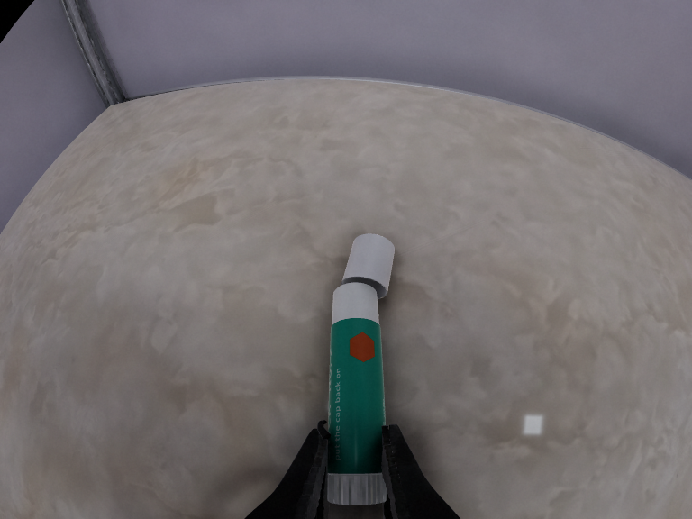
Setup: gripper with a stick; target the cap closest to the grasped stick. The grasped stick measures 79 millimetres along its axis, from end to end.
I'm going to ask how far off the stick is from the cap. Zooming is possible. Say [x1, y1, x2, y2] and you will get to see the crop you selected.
[230, 220, 470, 460]
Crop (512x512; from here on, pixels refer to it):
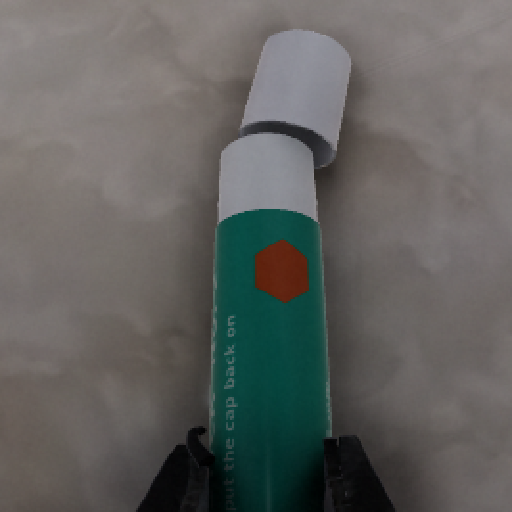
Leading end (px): x=266, y=158
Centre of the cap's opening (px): x=286, y=146
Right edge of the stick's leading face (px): x=312, y=160
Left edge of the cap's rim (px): x=240, y=135
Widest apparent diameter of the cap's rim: 93 px
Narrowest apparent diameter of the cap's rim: 42 px
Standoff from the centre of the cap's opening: 3 mm
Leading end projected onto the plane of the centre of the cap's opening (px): x=270, y=143
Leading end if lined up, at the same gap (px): x=283, y=161
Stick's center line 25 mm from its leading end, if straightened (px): x=235, y=281
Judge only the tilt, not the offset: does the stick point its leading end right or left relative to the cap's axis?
Left
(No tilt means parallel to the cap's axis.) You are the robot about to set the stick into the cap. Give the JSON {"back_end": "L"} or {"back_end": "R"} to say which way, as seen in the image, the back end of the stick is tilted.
{"back_end": "R"}
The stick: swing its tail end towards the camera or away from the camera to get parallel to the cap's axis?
Away
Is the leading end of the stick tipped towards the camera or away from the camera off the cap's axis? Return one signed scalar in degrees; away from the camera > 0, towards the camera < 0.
8
